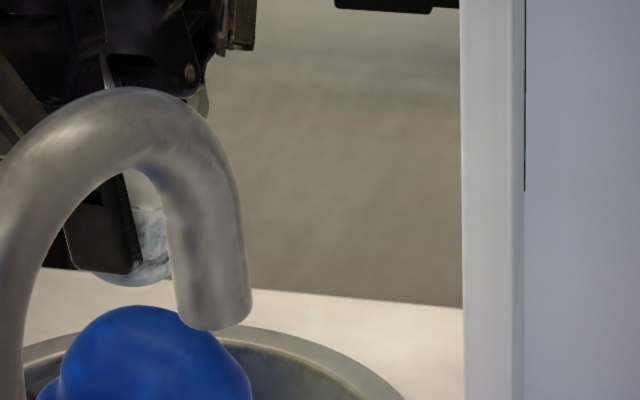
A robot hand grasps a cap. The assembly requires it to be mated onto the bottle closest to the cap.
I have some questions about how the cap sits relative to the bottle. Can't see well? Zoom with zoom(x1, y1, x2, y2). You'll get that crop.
zoom(0, 160, 230, 390)
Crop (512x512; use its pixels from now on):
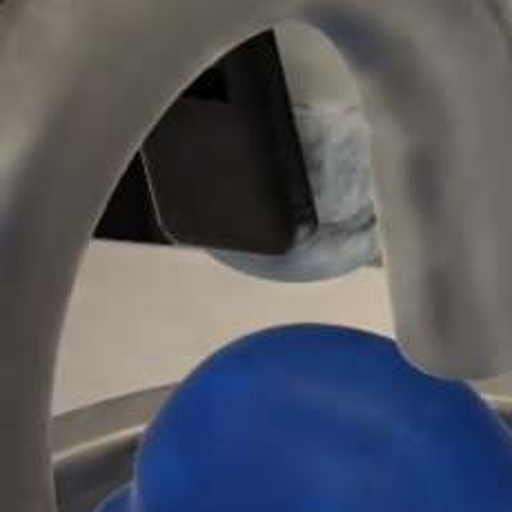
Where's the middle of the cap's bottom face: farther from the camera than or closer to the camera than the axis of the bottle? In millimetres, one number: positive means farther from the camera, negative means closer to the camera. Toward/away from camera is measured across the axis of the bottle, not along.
+2.5
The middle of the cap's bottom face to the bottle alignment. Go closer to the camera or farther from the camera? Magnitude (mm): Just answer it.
2.5 mm closer
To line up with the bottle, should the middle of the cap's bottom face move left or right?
right
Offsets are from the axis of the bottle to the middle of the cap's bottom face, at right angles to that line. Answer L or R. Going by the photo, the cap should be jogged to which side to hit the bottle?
R
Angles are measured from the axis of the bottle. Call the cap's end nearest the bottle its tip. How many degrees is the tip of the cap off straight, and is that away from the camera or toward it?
8°, away from the camera
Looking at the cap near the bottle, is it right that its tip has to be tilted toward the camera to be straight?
Yes
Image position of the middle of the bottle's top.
(308,348)
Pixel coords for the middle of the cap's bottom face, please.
(286,221)
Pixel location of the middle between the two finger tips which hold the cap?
(317,192)
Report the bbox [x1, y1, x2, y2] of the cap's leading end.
[184, 159, 386, 284]
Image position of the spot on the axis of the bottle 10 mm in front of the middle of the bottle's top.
(302,280)
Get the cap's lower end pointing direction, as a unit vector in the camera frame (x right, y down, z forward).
[-0.14, 0.80, 0.58]
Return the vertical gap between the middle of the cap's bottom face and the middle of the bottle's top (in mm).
17.3
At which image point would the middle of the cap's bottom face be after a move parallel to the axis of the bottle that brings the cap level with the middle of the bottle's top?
(296,339)
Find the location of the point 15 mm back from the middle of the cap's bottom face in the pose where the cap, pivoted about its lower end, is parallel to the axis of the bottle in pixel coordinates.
(277,116)
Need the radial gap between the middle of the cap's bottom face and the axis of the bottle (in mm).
2.9
